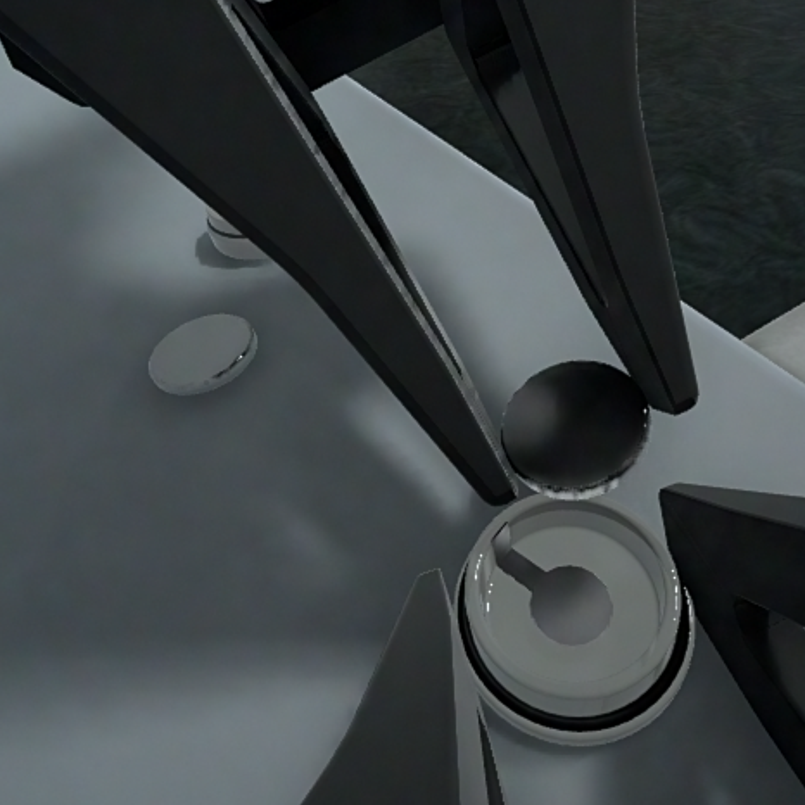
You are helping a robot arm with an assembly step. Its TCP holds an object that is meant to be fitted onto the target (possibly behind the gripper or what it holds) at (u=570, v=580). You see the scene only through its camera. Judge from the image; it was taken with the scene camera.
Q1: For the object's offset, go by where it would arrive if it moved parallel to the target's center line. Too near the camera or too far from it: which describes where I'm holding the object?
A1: Too far from it.
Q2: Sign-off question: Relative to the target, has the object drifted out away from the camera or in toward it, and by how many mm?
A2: Out away from the camera, 19 mm
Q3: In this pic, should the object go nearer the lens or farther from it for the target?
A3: Nearer
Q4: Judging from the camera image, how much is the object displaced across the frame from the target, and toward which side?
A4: 1 mm toward the right
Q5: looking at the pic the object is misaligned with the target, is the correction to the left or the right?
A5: to the left
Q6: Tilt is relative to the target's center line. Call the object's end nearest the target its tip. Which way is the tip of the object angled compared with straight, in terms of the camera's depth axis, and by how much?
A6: Away from the camera, 7.8°
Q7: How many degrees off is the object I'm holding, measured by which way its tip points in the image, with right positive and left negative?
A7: 11.7°
